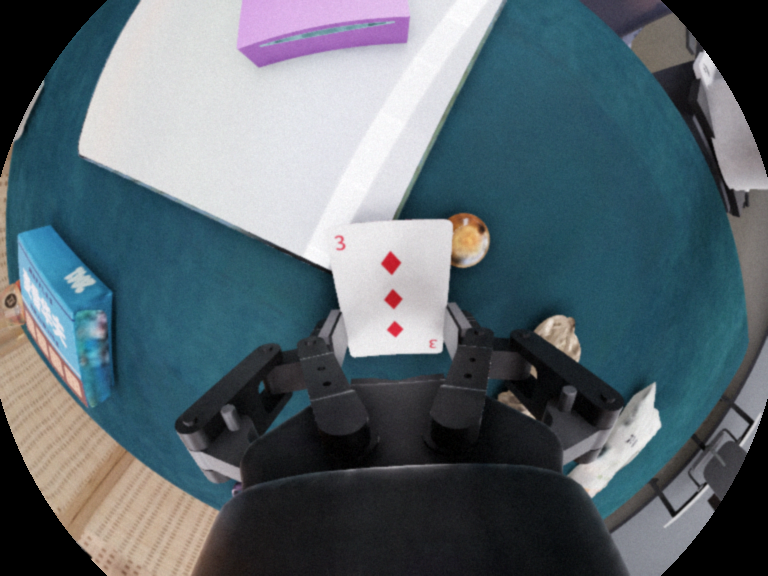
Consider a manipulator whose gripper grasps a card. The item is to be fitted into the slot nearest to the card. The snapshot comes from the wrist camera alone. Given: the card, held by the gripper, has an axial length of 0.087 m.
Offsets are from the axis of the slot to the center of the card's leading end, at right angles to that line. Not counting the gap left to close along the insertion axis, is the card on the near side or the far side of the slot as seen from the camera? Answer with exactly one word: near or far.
near
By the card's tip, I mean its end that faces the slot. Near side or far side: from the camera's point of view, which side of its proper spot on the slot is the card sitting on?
Near side
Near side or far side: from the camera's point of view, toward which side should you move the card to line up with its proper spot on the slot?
Far side
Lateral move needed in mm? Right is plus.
-22 mm
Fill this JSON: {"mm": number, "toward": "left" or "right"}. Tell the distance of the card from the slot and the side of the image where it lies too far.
{"mm": 22, "toward": "right"}
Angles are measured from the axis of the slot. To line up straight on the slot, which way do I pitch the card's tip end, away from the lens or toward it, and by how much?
Away from the lens, 18°
